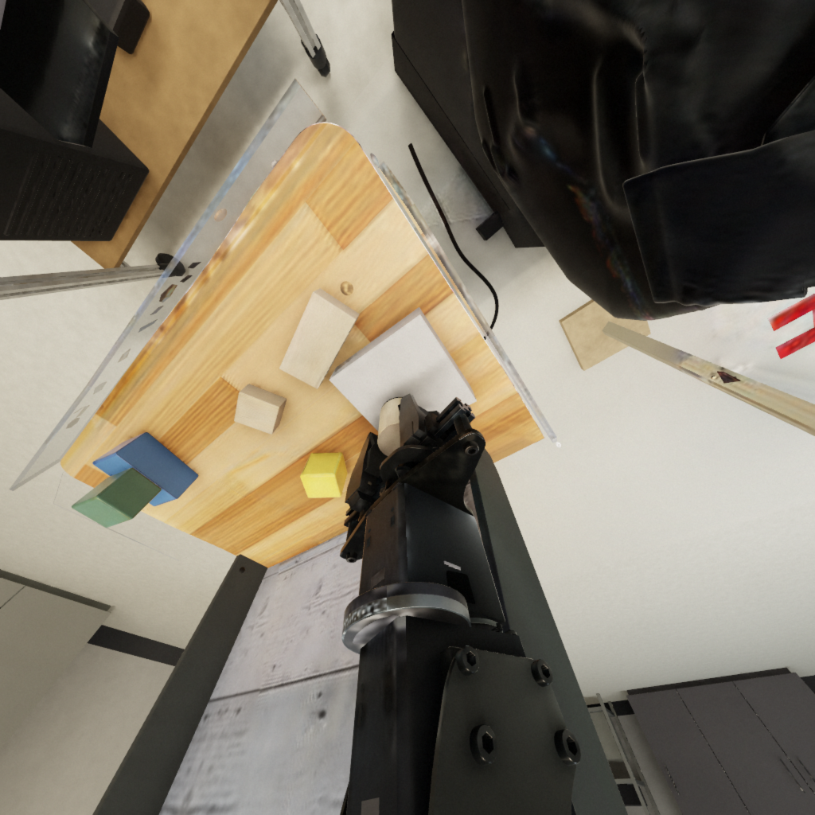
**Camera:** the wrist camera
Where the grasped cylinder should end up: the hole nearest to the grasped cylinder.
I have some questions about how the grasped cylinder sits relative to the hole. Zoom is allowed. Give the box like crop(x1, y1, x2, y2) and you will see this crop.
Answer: crop(360, 350, 460, 450)
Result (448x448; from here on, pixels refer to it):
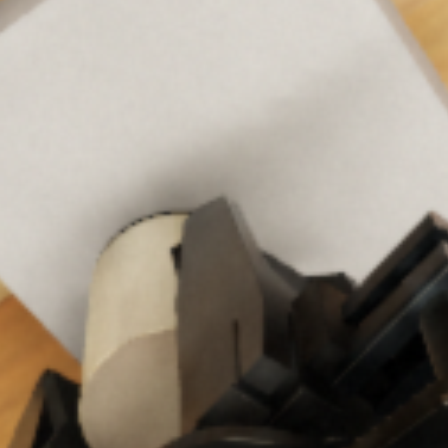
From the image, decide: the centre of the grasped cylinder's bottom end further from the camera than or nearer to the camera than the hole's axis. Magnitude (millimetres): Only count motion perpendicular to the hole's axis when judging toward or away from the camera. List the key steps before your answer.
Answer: Leading end at (182, 293), hole at (183, 290)
Gap along the axis ≈ 5.6 mm
Pushed straight in, it lands at (183, 274)
Its miss has a component of 15.9 px nearer to the camera
Scale that way ≈ 5.11 px/mm
Offset = 15.9 / 5.11 = 3.1 mm
Answer: nearer, 3.1 mm
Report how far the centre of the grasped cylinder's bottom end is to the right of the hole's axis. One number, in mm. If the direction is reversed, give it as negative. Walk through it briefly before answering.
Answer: Leading end at (182, 293), hole at (183, 290)
Gap along the axis ≈ 5.6 mm
Pushed straight in, it lands at (183, 274)
Its miss has a component of 1.3 px to the left
Scale that way ≈ 6.07 px/mm
Offset = 1.3 / 6.07 = 0.2 mm
Answer: -0.2
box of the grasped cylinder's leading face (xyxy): [90, 213, 273, 367]
